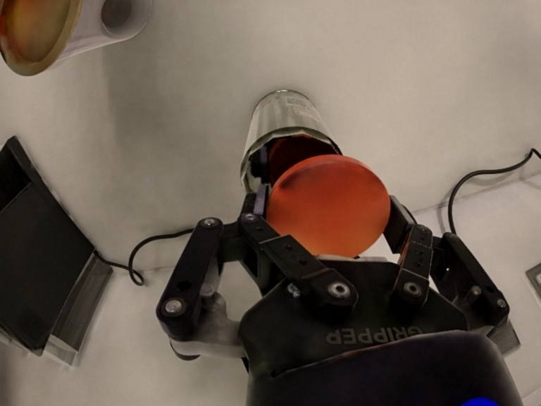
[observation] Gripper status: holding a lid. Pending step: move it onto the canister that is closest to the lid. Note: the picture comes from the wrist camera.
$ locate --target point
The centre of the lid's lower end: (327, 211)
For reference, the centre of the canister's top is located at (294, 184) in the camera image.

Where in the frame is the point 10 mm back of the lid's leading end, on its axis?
(329, 220)
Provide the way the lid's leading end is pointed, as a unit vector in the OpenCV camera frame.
[0.05, -0.55, 0.84]
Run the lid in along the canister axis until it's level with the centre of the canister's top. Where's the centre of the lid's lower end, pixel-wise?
(323, 196)
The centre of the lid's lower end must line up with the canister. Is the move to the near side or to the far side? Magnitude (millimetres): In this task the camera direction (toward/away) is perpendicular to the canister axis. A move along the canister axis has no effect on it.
near side, 14.4 mm
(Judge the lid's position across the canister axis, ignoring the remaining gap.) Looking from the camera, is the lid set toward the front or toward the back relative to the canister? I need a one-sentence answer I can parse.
It is set toward the back.
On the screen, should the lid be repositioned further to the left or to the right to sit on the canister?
It should be repositioned further to the left.
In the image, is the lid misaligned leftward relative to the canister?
No
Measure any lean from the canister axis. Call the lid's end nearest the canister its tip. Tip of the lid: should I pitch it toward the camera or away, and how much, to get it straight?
Toward, 4°
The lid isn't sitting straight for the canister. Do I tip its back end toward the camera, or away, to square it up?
Away
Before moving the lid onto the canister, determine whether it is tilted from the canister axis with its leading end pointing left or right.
right
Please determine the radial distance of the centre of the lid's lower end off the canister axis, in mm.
22.0 mm
